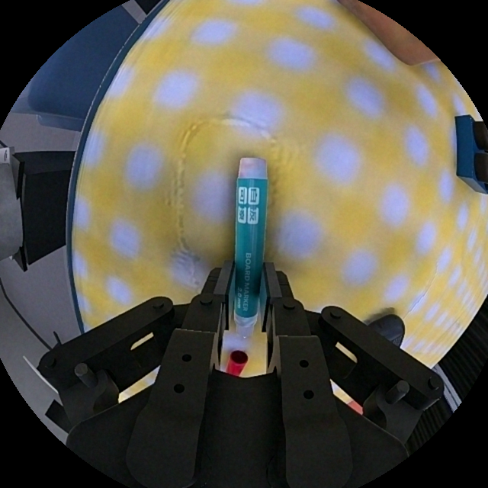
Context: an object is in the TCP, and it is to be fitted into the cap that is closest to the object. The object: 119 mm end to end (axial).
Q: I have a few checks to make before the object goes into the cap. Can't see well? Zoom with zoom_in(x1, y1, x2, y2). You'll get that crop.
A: zoom_in(200, 290, 300, 390)
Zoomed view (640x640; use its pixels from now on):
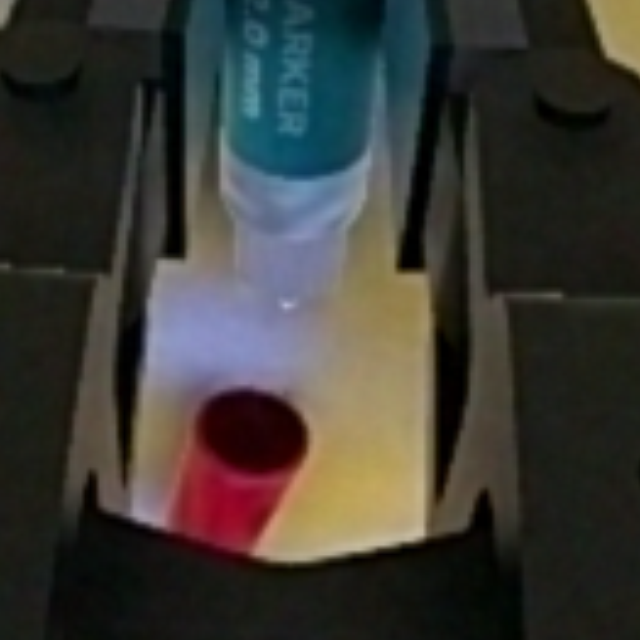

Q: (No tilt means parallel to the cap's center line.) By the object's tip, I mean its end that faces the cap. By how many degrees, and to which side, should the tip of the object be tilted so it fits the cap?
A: 10.4° to the left

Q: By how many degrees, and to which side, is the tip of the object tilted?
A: 10.4° to the right

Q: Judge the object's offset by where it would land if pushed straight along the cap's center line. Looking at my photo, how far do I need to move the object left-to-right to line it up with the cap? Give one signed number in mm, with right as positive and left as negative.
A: +1.8 mm

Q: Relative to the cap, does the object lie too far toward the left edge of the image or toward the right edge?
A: It lies too far toward the left edge.
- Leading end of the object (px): (286, 302)
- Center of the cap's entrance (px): (252, 431)
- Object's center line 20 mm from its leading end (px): (293, 182)
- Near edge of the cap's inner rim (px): (238, 469)
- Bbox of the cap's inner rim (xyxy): [202, 393, 301, 472]
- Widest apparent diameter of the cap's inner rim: 101 px
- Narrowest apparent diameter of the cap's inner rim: 77 px
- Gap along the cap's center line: 31.6 mm
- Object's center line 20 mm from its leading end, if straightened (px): (328, 186)
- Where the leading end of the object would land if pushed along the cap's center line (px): (233, 444)
